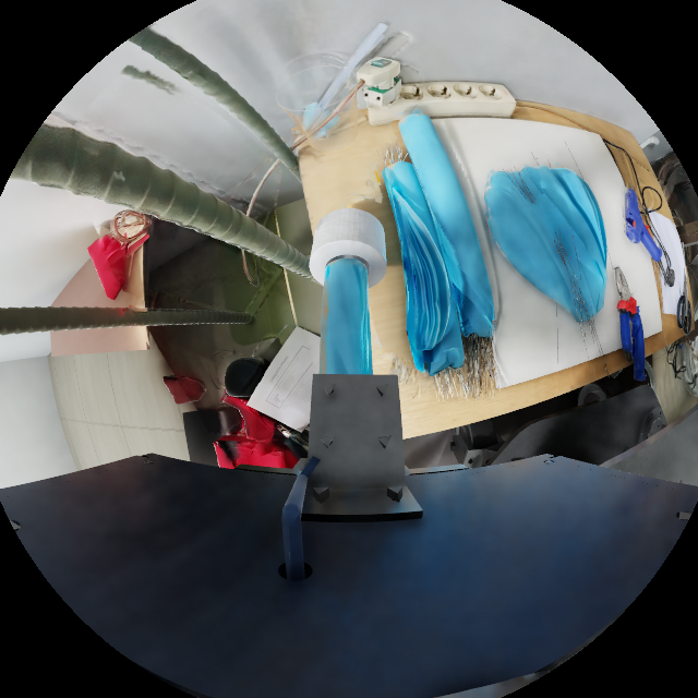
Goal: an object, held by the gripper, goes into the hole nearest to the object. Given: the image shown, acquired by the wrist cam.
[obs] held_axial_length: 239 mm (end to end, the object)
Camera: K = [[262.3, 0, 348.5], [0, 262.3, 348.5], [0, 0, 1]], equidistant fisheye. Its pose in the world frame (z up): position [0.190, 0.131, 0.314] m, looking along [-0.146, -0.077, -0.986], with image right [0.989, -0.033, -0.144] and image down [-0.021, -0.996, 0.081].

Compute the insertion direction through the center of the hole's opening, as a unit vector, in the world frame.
[0.00, 0.87, -0.49]

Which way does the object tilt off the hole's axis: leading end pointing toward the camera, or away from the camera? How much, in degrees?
Toward, 1.2 degrees

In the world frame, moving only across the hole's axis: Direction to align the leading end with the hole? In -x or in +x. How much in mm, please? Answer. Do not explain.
+x, 1.6 mm

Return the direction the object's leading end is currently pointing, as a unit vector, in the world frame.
[-0.05, 0.89, -0.46]

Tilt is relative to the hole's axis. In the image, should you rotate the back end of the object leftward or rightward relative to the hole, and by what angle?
Leftward, 3.2°

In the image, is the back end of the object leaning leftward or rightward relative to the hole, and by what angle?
Rightward, 3.2°

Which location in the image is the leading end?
(345, 270)

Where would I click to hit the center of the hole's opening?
(347, 269)

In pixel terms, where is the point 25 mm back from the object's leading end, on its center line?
(346, 292)

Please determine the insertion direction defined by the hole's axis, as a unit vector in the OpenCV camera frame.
[0.04, -0.91, 0.41]

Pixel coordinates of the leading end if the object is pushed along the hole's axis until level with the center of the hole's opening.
(345, 269)

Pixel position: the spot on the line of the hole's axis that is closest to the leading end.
(347, 270)
